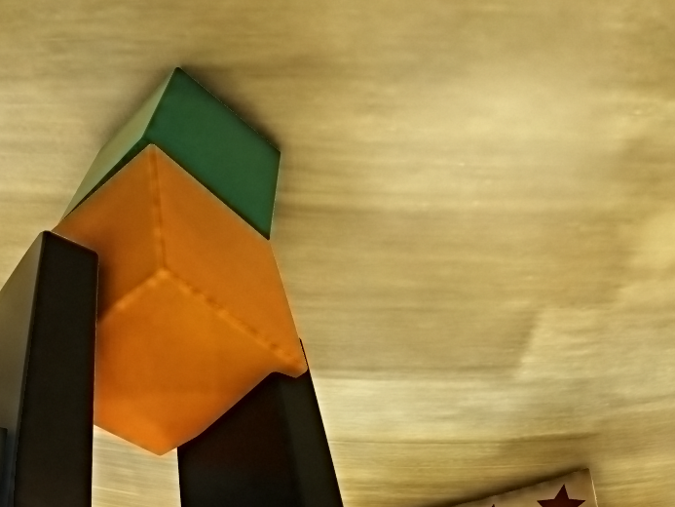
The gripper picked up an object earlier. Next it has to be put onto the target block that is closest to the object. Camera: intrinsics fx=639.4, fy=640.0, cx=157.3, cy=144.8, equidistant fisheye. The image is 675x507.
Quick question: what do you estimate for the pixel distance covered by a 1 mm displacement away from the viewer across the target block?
4.7

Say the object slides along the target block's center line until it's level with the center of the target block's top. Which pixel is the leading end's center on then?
(159, 224)

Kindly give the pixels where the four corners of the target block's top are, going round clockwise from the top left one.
(142, 136), (272, 240), (170, 314), (53, 229)

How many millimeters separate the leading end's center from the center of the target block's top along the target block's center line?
5.3 mm

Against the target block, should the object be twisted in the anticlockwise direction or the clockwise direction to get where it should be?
anticlockwise

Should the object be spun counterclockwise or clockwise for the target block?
Counterclockwise

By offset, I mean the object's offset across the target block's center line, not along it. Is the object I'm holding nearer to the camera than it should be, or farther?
It's nearer than it should be.

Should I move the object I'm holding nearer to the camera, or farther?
I should move it farther.

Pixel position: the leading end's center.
(151, 246)

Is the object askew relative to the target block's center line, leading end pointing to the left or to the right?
Left

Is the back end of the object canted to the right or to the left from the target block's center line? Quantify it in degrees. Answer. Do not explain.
Right, 16°

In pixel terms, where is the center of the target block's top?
(157, 235)

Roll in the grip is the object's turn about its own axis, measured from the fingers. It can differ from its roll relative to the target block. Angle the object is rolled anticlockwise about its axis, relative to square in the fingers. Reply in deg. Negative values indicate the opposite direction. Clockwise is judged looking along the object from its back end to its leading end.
-13

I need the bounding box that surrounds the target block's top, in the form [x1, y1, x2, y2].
[53, 136, 272, 314]

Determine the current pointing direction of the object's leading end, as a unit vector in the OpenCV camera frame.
[-0.06, -0.52, 0.85]

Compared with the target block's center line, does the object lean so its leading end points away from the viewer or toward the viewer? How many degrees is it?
Away, 5°

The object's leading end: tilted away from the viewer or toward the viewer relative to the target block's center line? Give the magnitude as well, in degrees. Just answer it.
Away, 5°

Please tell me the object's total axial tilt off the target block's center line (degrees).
16°
